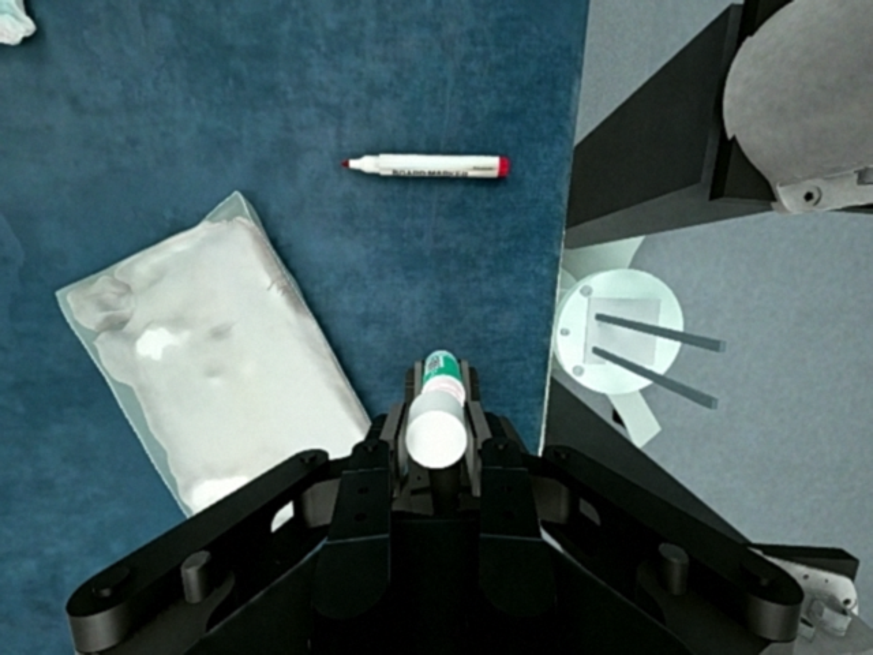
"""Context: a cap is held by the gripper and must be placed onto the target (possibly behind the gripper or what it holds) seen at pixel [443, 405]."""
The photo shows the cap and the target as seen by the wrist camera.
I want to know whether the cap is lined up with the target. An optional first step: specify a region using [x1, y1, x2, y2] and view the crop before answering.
[370, 330, 510, 470]
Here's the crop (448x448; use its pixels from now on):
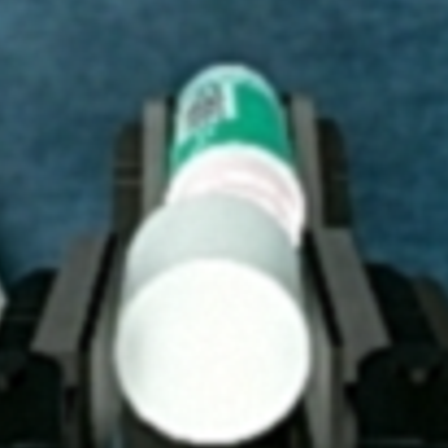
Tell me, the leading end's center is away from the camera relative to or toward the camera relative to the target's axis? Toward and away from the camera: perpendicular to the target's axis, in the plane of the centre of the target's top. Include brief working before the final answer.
Leading end at (213, 274), target at (236, 243)
Gap along the axis ≈ 24.5 mm
Pushed straight on, it lands at (211, 217)
Its miss has a component of 27.4 px toward the camera
Scale that way ≈ 5.62 px/mm
Offset = 27.4 / 5.62 = 4.9 mm
Answer: toward
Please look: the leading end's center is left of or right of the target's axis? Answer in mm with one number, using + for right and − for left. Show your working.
Leading end at (213, 274), target at (236, 243)
Gap along the axis ≈ 24.5 mm
Pushed straight on, it lands at (211, 217)
Its miss has a component of 24.1 px left
Scale that way ≈ 5.81 px/mm
Offset = 24.1 / 5.81 = 4.1 mm
Answer: -4.1
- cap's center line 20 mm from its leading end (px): (212, 339)
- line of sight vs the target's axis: 21°
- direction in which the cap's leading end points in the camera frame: [0.00, -0.17, 0.98]
